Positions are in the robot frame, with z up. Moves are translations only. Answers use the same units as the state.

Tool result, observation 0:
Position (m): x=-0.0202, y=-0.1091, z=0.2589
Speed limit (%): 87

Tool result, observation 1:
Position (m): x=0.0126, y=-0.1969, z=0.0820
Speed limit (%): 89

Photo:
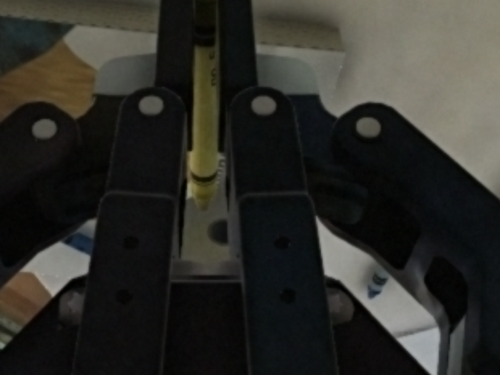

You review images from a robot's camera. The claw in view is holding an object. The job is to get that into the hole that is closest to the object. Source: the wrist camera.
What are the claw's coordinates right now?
x=0.0126, y=-0.1969, z=0.0820
